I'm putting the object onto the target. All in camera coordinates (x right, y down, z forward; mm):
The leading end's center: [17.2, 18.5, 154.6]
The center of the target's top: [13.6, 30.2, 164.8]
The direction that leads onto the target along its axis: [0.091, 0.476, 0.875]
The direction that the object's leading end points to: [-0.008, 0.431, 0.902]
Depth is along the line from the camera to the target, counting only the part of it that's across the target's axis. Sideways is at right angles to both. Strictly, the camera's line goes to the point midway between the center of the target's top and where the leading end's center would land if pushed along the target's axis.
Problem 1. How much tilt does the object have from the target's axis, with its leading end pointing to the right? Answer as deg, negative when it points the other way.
-6

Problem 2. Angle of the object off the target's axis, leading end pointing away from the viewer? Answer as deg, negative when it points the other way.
+3

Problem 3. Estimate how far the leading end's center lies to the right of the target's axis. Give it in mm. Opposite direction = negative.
+5

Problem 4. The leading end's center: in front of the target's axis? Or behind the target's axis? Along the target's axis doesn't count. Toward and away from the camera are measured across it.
behind
